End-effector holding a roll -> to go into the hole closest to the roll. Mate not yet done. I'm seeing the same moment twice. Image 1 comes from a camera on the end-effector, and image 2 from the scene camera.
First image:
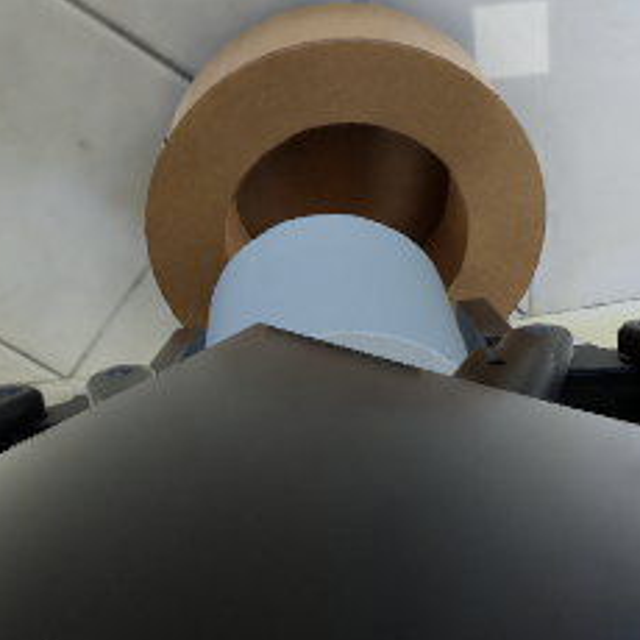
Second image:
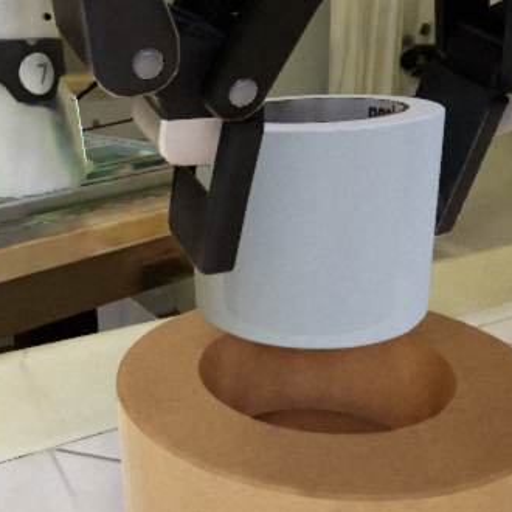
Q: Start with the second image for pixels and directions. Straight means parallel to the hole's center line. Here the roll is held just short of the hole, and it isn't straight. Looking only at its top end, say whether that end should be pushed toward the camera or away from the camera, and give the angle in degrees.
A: Away from the camera, 2°

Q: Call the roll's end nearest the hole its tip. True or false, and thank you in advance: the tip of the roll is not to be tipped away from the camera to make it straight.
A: True

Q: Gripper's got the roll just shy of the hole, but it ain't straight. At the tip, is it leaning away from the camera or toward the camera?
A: Away

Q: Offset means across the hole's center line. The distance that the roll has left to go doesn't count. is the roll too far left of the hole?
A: yes

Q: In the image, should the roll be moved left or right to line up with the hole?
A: Right

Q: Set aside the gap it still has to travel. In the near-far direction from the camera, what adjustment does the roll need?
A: Move it nearer the camera.

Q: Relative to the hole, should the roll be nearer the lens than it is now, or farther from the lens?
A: Nearer
